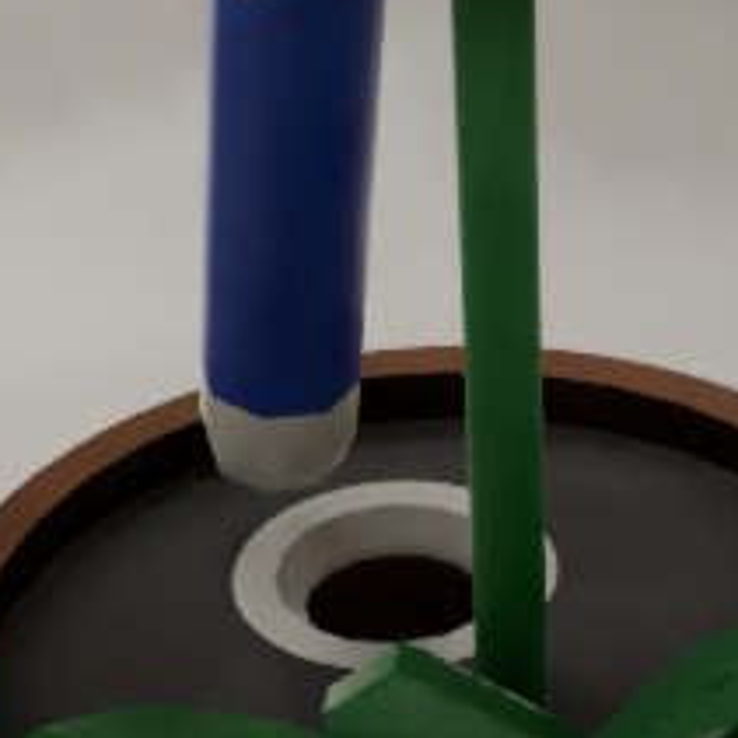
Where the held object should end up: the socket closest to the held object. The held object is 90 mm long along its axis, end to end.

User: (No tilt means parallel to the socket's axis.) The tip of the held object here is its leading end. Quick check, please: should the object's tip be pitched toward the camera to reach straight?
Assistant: Yes
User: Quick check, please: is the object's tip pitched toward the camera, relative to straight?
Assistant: No
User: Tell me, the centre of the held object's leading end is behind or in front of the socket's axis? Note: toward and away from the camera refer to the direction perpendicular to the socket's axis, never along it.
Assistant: Behind
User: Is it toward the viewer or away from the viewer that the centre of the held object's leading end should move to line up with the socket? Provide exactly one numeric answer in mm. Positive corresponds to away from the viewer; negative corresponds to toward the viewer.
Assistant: -6.3
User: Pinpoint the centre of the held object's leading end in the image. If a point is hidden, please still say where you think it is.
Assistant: [276, 453]
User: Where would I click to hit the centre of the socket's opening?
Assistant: [394, 571]
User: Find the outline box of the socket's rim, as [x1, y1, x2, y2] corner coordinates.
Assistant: [283, 509, 505, 637]
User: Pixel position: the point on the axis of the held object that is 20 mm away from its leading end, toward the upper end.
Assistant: [287, 205]
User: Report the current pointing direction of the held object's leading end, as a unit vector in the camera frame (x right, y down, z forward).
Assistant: [-0.01, 0.72, 0.69]
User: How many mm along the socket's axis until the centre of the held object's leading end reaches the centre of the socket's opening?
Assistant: 6.2 mm
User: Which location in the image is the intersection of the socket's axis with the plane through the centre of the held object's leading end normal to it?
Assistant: [389, 496]
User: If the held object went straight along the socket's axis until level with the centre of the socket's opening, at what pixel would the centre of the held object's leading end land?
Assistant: [282, 527]
